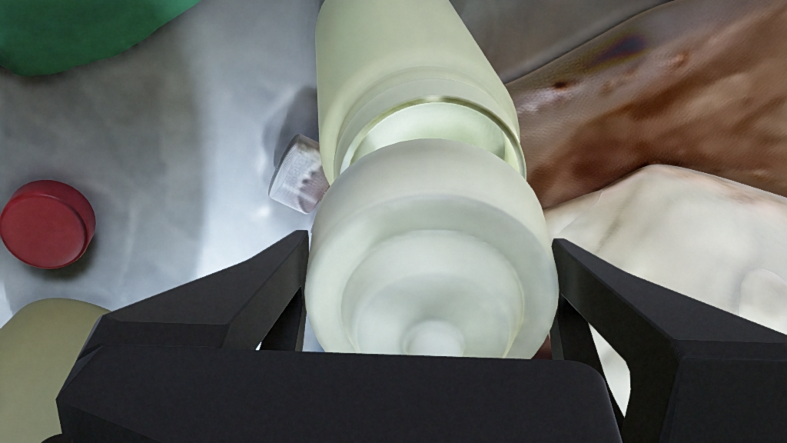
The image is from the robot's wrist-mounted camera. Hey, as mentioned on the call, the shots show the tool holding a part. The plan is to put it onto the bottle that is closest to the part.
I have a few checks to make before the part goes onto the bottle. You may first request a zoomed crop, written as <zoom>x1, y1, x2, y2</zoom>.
<zoom>200, 0, 640, 440</zoom>
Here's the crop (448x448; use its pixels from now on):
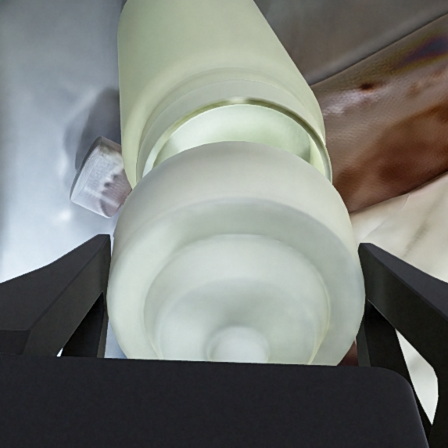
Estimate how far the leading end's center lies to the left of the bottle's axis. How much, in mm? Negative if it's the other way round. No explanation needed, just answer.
5.0
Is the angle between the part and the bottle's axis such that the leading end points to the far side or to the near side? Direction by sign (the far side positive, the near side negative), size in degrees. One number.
-1
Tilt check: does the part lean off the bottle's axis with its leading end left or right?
right
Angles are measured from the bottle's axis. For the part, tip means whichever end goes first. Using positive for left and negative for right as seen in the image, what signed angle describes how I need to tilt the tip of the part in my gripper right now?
7°
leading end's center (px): x=233, y=248
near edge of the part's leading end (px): x=201, y=143
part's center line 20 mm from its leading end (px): x=235, y=299
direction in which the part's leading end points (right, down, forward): [0.01, -0.51, 0.86]
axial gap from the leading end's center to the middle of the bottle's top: 28.6 mm
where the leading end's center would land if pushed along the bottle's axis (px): x=218, y=194
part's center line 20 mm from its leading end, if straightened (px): x=245, y=295
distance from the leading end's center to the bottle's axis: 5.0 mm
